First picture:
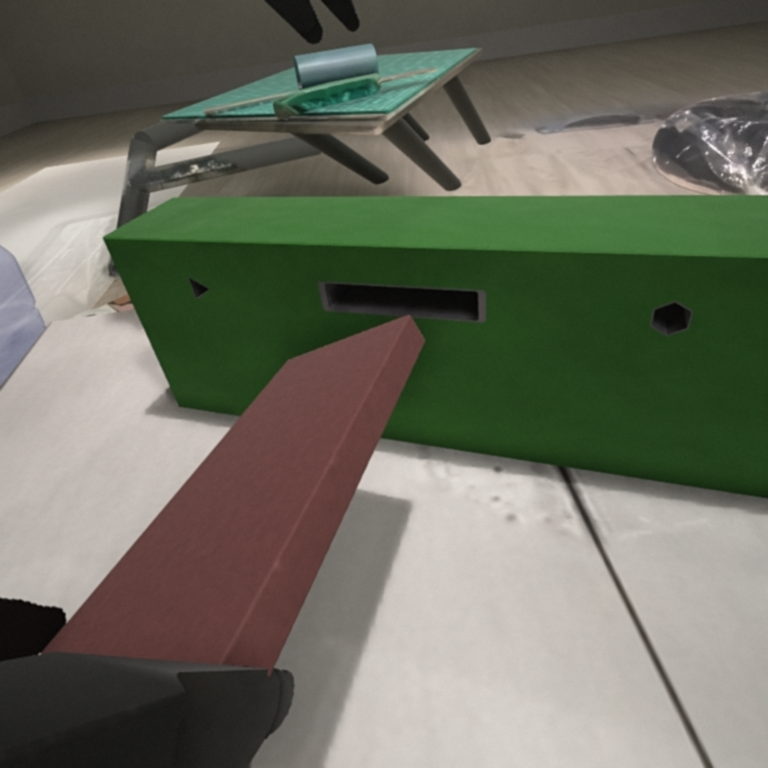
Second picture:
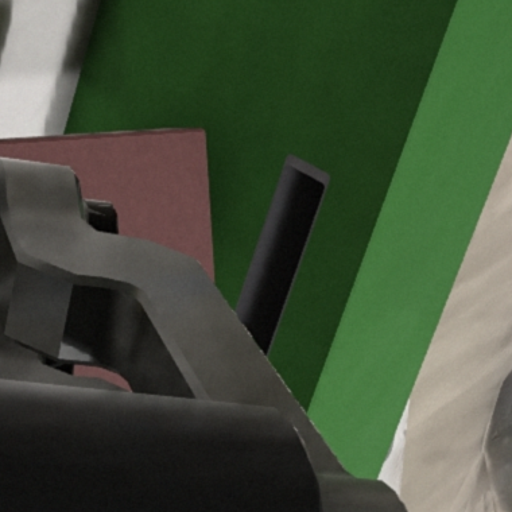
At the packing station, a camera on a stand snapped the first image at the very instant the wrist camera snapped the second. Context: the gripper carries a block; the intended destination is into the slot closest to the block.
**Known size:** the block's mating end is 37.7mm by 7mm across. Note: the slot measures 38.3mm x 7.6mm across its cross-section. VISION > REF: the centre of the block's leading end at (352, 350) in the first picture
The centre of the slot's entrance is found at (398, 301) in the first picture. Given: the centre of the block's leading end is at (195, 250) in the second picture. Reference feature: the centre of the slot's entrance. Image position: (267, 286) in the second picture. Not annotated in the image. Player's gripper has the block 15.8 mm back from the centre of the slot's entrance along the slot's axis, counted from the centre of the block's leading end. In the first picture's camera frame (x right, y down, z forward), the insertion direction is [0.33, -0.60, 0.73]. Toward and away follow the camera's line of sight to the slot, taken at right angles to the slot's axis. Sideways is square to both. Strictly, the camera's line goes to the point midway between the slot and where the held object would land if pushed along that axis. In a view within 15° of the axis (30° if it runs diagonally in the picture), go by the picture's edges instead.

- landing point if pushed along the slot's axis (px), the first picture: (376, 314)
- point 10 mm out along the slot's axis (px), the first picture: (385, 322)
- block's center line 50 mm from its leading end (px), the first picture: (234, 524)
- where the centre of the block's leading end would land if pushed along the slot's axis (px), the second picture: (258, 237)
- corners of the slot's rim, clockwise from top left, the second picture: (286, 163), (326, 184), (249, 405), (212, 381)
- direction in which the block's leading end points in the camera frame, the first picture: [0.33, -0.60, 0.73]
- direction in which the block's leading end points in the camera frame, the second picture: [0.66, -0.12, 0.74]

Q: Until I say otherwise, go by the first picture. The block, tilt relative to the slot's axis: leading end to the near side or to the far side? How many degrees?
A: 0°

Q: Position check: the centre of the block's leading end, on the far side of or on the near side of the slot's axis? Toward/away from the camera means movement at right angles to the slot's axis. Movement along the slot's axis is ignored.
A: far side

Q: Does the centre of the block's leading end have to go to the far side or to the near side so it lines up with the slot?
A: near side
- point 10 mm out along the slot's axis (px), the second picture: (228, 296)

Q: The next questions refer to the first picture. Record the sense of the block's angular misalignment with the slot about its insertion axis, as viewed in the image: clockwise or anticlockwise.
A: anticlockwise

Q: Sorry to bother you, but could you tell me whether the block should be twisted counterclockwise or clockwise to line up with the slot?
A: Clockwise

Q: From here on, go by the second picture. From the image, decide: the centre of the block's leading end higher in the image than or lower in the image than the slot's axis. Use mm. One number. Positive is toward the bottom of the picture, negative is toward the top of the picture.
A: -7.6
